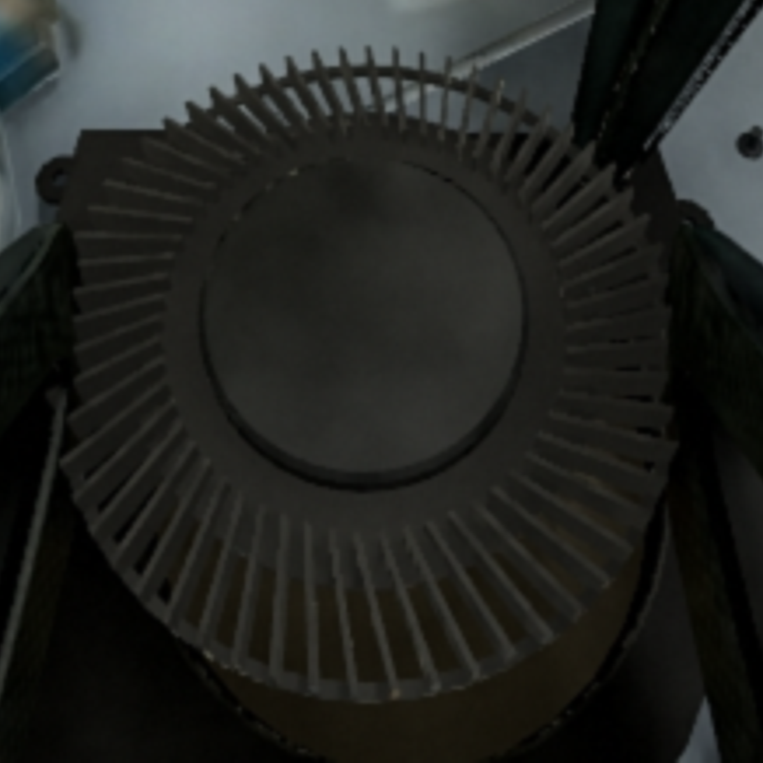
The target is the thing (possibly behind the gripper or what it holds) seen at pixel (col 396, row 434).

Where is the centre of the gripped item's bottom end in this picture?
(363, 321)
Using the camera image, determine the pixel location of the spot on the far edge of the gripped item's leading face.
(345, 70)
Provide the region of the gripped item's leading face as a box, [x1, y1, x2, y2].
[57, 69, 678, 702]
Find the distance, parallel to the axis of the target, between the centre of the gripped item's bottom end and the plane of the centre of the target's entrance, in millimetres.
Can't tell exactly from nearly end-on: about 21 to 36 mm. A side view would settle it.
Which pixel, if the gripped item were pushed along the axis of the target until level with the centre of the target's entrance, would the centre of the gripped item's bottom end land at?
(373, 410)
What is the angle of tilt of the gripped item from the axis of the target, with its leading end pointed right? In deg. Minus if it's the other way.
-1
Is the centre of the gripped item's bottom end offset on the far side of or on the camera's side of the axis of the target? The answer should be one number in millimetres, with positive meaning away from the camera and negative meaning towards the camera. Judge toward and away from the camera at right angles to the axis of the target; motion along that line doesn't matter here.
2.8
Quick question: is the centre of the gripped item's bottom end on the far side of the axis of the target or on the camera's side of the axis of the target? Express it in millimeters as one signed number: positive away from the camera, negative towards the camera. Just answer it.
2.8
